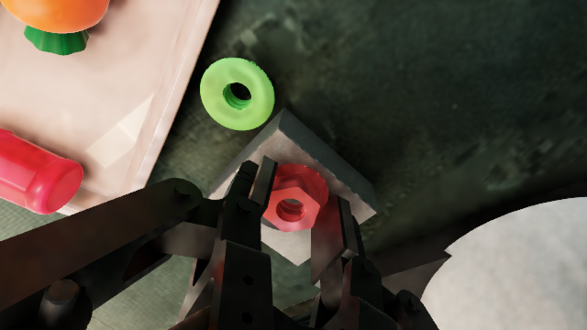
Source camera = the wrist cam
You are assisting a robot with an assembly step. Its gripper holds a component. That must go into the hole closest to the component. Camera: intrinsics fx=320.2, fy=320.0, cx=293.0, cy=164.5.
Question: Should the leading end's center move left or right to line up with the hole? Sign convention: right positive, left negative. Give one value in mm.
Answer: -3.2
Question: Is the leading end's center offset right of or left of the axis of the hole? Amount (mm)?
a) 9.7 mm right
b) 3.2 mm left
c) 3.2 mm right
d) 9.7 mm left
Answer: c
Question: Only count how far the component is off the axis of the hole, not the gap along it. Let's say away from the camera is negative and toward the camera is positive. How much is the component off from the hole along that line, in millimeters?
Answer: +6.7 mm
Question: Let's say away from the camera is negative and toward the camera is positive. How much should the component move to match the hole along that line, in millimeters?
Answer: -6.7 mm
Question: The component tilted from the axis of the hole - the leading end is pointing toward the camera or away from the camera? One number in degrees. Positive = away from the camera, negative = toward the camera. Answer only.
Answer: 2
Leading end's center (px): [293, 193]
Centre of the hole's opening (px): [285, 201]
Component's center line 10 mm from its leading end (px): [291, 206]
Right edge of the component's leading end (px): [328, 199]
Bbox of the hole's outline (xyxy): [245, 167, 325, 231]
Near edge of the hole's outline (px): [290, 168]
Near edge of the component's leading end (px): [298, 163]
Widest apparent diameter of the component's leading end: 70 px
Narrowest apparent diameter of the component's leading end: 57 px
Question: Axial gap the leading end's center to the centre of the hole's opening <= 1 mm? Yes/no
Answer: Yes
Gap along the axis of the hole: 1.0 mm
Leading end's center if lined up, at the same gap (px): [285, 202]
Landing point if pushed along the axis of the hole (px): [293, 192]
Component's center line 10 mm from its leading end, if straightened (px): [291, 206]
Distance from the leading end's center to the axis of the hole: 7.4 mm
